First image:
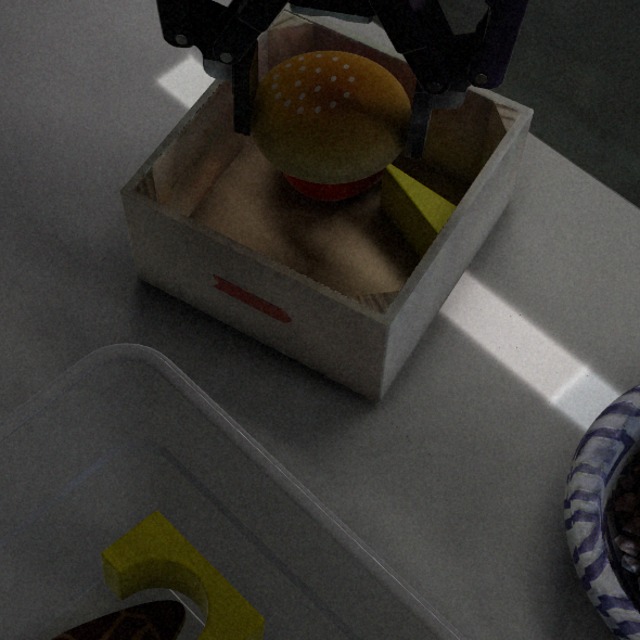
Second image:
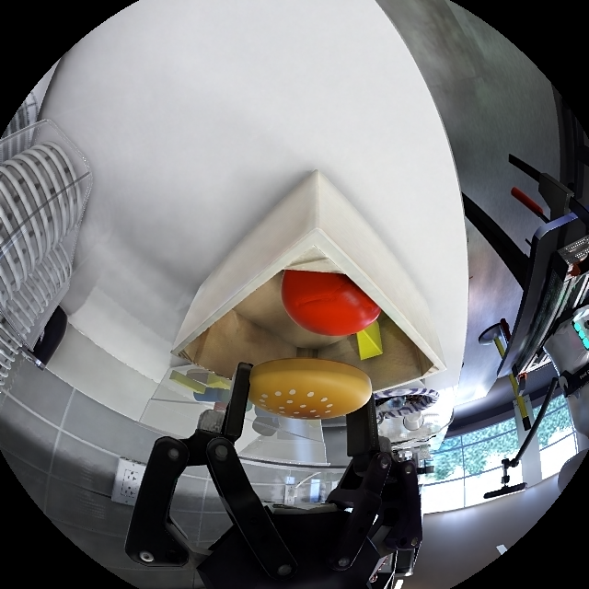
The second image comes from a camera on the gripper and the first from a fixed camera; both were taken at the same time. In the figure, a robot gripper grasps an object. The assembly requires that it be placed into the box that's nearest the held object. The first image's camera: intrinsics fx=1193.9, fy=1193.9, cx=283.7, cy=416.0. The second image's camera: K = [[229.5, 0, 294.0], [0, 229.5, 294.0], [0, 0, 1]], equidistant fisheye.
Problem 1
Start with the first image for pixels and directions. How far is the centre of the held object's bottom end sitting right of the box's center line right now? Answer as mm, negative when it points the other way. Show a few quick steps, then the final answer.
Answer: Leading end at (329, 124), box at (329, 150)
Gap along the axis ≈ 10.5 mm
Pushed straight in, it lands at (329, 140)
Its miss has a component of 0.9 px left
Scale that way ≈ 2.3 px/mm
Offset = 0.9 / 2.3 = 0.4 mm
=> -0.4
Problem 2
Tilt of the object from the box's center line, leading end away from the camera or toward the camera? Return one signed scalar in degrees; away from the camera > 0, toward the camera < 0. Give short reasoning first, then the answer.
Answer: Leading end at (329, 124)
10 mm back along its center line: (330, 107)
If it were straight, that would be at (330, 108)
The difference has a component of 0.4 px away from the camera
At about 1.81 px/mm, that's 0.4 / 1.81 = 0.2 mm
Its back end leans asin(0.2 / 10) = 1° that way, so its leading end points toward the camera
=> -1
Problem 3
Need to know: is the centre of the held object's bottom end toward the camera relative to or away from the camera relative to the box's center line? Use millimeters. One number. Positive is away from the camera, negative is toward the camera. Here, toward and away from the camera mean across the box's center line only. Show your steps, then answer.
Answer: The first image: leading end at (329, 124), box at (329, 150)
The second image: leading end at (307, 384), box at (306, 370)
Let g be the gap along the axis, d the offset away from the first image's camera, and s the offset to the right in the first image
s ≈ -0.4 mm
In the first image it looks 10.8 mm out along the axis: 0.65 g + 0.76 d = 10.8
In the second image it looks 7.6 mm out along the axis: 0.92 g - 0.39 d + 0.11 s = 7.6
Solving: g = 10.5 mm, d = 5.2 mm
=> +5.2
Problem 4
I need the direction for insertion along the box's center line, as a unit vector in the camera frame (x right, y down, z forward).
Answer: [0.01, 0.47, 0.88]
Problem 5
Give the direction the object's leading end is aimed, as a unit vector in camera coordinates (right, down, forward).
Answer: [0.00, 0.49, 0.87]
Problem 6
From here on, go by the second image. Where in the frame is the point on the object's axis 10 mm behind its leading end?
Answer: (306, 401)
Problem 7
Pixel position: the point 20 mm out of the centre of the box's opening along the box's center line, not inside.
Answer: (304, 402)
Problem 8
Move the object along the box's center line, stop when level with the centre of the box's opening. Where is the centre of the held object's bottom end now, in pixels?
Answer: (308, 367)
